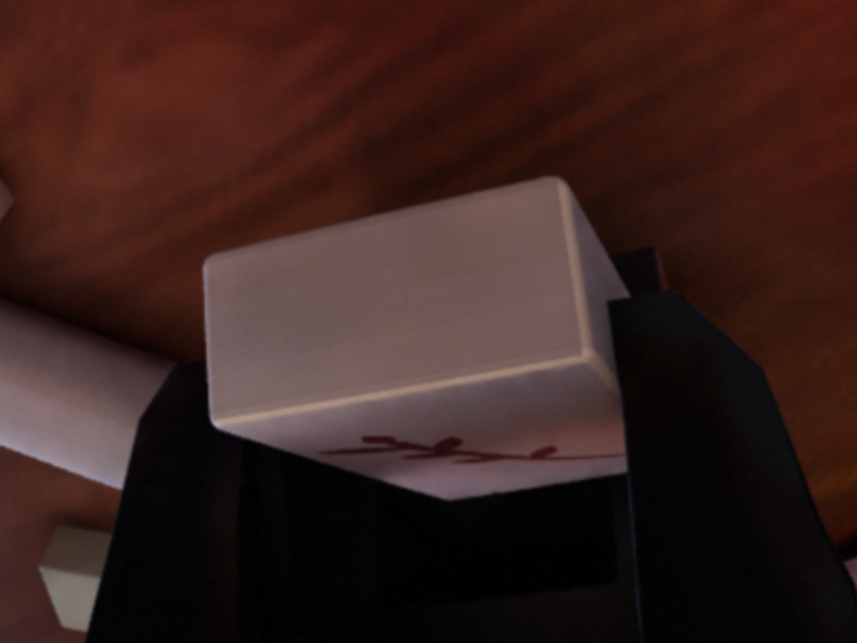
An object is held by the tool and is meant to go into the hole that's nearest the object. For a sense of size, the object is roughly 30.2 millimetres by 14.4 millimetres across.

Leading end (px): (553, 427)
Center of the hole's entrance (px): (490, 536)
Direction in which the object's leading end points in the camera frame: [0.30, 0.27, 0.91]

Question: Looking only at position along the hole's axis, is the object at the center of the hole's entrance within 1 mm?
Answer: No
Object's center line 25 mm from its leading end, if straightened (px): (492, 336)
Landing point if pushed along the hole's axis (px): (566, 447)

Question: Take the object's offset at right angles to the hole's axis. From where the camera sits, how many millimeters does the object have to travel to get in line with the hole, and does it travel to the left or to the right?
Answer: 10.5 mm, to the left

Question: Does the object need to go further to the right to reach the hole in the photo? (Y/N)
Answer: N

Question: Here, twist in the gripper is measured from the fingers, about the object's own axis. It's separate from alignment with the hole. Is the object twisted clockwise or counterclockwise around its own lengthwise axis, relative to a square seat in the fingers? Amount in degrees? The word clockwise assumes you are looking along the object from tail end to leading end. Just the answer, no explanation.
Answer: 1° counterclockwise

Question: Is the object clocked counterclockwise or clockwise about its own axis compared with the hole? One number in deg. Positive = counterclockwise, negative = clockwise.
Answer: 1

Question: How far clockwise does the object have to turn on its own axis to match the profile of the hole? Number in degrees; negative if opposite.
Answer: 1

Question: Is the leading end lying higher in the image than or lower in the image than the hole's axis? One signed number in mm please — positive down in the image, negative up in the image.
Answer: -10.9

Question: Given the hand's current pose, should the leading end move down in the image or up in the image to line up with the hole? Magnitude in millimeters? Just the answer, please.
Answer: 10.9 mm down

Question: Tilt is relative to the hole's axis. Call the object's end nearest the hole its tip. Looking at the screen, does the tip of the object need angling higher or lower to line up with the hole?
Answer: Lower

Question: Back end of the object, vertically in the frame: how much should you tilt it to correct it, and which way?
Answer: 14°, up

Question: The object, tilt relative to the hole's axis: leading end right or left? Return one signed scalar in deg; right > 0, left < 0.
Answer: -1

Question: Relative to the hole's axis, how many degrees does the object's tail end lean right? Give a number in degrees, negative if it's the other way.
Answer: 1
